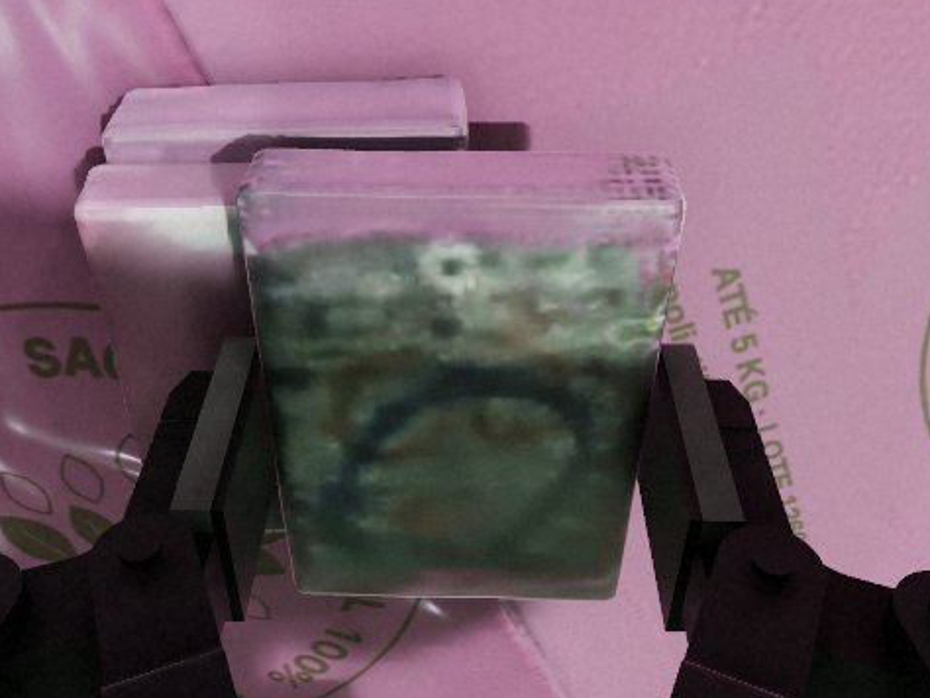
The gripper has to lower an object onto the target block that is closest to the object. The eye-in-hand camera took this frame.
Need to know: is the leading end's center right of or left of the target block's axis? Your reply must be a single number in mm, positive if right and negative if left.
24.9

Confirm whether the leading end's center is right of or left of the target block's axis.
right

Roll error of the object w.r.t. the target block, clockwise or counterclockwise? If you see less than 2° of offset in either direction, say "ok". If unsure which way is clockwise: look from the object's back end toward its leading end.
ok

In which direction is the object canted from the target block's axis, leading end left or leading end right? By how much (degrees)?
4° right

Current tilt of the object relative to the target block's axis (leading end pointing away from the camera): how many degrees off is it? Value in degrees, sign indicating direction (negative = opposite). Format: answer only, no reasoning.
-1

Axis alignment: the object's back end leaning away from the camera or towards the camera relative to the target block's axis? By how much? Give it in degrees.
1° away

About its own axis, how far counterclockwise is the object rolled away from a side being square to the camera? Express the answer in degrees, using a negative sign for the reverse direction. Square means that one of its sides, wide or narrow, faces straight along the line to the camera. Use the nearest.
0

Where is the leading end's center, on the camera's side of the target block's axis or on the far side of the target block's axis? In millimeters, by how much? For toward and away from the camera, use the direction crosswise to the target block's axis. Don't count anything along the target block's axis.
7.1 mm to the camera's side

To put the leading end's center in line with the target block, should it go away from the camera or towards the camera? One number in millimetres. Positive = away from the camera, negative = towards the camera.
7.1

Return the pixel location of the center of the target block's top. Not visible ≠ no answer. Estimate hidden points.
(303, 390)

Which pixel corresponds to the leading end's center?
(458, 373)

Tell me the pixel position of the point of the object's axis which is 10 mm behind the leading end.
(457, 417)

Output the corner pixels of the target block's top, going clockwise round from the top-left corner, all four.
(64, 209), (490, 194), (483, 528), (159, 542)

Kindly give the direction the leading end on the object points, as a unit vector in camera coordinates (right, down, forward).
[0.03, -0.62, 0.79]

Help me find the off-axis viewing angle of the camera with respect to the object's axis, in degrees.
41

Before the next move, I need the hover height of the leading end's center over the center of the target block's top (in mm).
3.8

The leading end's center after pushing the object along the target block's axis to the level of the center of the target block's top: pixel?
(456, 358)

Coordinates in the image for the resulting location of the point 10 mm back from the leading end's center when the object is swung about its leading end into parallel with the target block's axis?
(462, 416)
